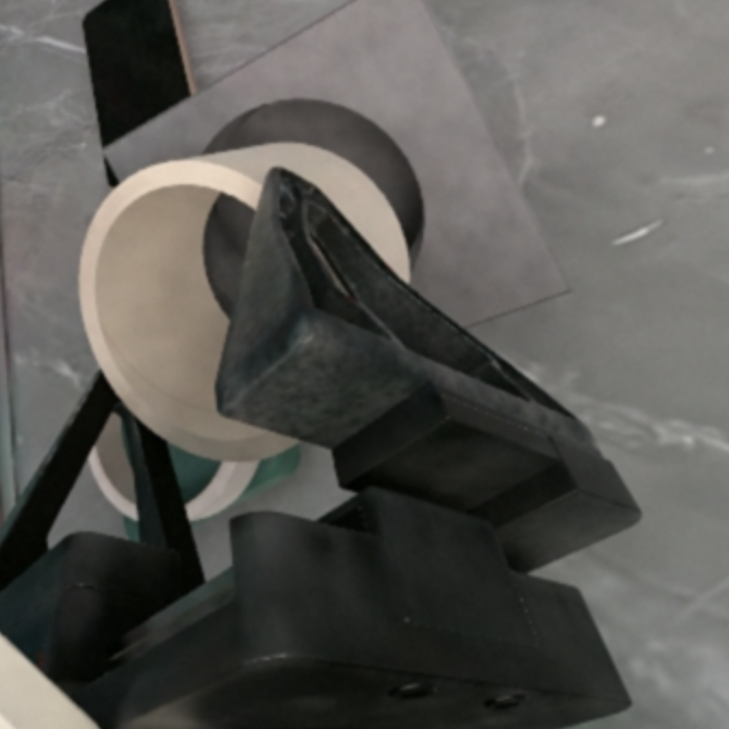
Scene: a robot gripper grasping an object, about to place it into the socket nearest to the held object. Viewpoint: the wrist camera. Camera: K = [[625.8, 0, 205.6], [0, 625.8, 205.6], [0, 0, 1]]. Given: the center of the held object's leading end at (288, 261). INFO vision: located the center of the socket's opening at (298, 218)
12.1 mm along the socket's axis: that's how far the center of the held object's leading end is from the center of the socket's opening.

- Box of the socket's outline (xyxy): [187, 98, 423, 329]
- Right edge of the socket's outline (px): (424, 229)
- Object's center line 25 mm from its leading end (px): (254, 280)
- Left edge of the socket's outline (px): (187, 209)
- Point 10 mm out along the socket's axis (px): (293, 226)
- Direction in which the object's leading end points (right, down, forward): [0.52, -0.16, 0.84]
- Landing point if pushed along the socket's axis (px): (295, 250)
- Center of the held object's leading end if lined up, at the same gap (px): (291, 227)
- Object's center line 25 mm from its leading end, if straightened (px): (271, 286)

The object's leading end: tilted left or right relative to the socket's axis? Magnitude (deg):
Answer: 13° right

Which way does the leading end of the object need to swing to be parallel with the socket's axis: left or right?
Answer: Left

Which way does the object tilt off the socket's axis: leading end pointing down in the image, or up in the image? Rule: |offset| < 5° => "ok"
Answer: ok

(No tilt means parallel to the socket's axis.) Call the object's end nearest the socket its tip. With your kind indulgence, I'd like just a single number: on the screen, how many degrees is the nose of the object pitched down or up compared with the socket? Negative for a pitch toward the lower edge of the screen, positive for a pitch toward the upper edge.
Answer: -2°

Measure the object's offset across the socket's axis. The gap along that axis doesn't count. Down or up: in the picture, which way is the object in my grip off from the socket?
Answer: down
